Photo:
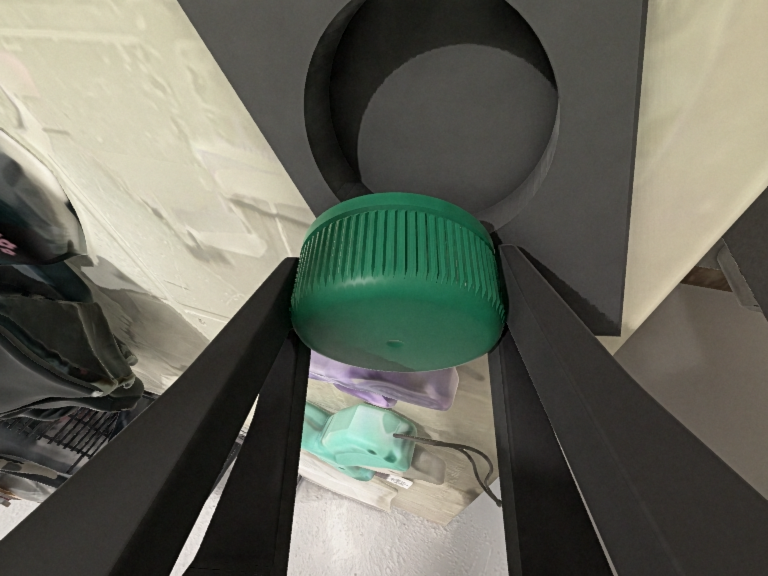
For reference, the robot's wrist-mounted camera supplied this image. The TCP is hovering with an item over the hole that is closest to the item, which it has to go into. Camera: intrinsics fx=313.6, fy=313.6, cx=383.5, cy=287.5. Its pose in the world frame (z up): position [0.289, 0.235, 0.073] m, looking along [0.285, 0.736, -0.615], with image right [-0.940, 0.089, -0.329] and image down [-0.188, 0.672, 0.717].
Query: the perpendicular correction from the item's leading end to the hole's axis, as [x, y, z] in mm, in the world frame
[-3.1, -24.1, 0.0]

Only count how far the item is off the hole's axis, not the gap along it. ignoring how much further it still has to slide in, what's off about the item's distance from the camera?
it's too far

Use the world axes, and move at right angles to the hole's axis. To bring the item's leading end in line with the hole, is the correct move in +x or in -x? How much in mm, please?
3 mm -x

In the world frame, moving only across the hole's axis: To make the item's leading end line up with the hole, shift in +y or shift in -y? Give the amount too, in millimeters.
24 mm -y

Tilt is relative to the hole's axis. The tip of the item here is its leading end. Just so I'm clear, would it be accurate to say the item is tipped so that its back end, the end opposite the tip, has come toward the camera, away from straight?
No

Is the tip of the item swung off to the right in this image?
No.

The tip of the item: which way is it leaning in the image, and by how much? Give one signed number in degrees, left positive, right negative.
18°

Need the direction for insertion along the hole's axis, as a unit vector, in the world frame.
[0.00, 0.00, -1.00]
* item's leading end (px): (396, 266)
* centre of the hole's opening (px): (417, 148)
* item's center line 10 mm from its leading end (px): (395, 303)
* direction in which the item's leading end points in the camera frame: [0.06, -0.84, 0.54]
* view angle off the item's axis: 54°
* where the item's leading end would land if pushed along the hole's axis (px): (405, 245)
